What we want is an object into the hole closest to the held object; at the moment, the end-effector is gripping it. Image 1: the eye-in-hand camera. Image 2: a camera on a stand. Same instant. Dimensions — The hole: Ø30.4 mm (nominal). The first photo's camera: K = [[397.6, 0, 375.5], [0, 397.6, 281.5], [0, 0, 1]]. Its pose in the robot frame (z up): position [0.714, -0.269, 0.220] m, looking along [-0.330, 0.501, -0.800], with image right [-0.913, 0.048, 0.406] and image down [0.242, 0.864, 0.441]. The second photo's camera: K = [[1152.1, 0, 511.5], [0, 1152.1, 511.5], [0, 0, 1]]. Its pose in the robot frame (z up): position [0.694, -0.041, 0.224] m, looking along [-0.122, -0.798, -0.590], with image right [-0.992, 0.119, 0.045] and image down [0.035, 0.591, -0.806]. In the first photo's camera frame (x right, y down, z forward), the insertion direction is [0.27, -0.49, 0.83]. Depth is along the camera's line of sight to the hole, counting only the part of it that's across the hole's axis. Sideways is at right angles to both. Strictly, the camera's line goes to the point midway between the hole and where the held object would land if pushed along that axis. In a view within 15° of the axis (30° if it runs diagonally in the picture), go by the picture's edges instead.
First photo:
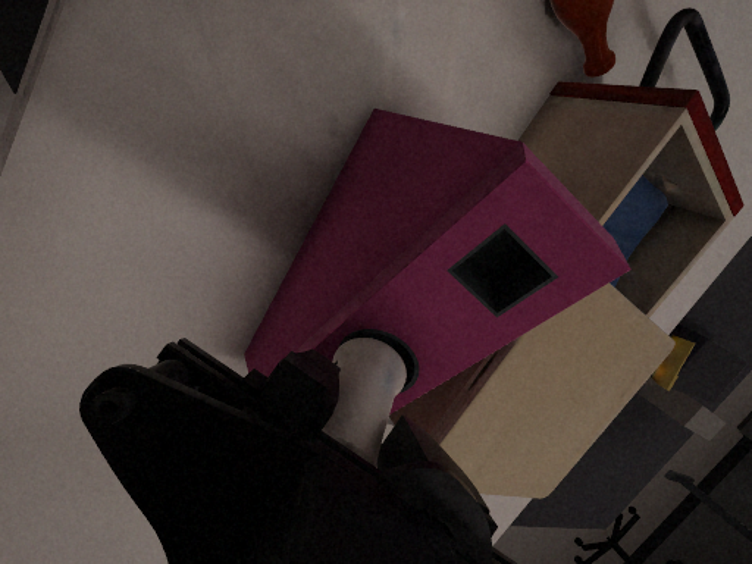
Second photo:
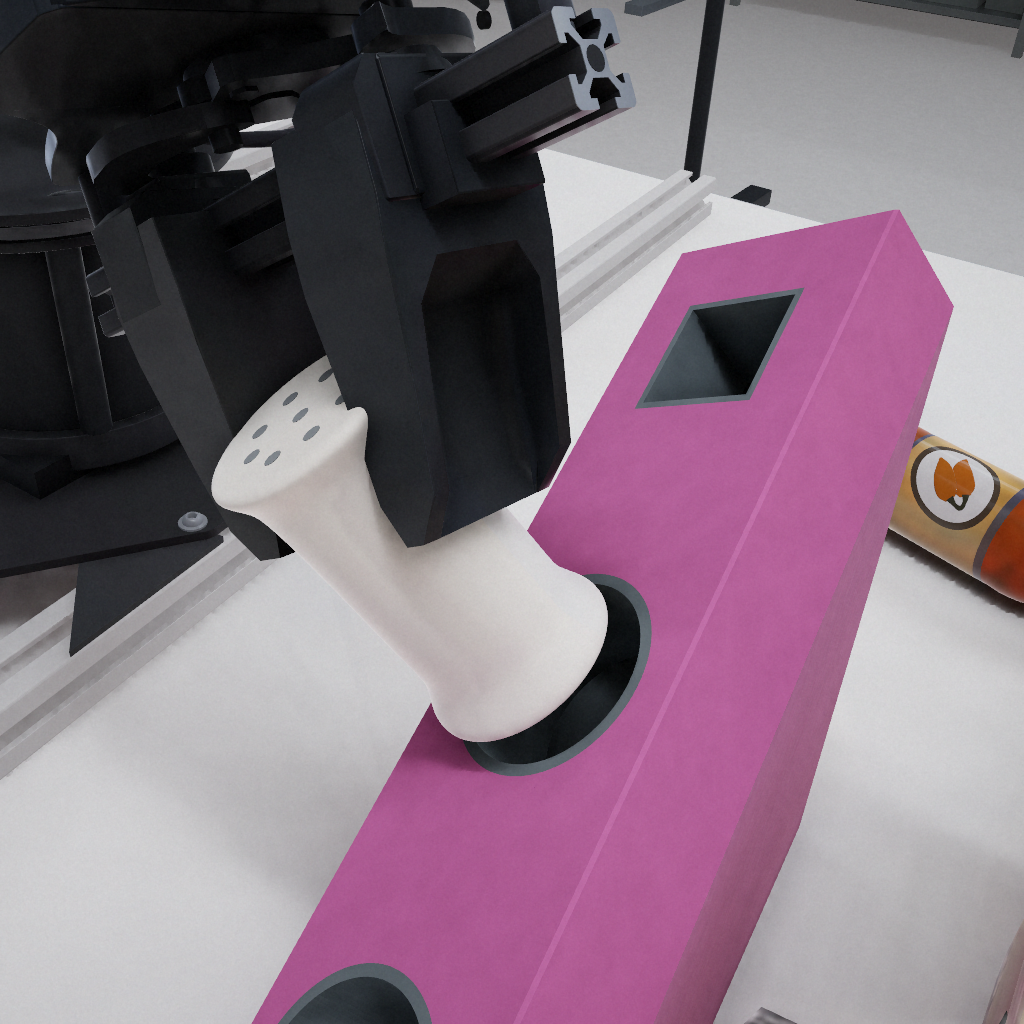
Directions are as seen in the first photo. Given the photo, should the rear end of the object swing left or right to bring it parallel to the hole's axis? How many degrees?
1 degree left
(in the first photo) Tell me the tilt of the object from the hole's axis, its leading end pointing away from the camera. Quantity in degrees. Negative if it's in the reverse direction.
6
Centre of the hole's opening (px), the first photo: (377, 363)
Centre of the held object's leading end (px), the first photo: (369, 368)
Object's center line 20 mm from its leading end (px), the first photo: (355, 403)
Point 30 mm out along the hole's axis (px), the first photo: (354, 422)
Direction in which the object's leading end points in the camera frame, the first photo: [0.22, -0.42, 0.88]
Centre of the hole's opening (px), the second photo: (551, 670)
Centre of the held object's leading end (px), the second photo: (522, 658)
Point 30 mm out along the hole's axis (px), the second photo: (419, 550)
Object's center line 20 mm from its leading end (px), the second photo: (440, 568)
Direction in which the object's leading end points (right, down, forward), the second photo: [0.57, 0.67, 0.47]
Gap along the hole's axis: 0.42 cm
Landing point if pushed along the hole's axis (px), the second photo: (539, 674)
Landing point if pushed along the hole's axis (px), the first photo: (372, 361)
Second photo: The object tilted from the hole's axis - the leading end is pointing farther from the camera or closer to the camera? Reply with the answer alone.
Closer
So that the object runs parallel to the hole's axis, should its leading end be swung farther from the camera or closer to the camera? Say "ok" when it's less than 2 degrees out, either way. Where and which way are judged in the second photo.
Farther
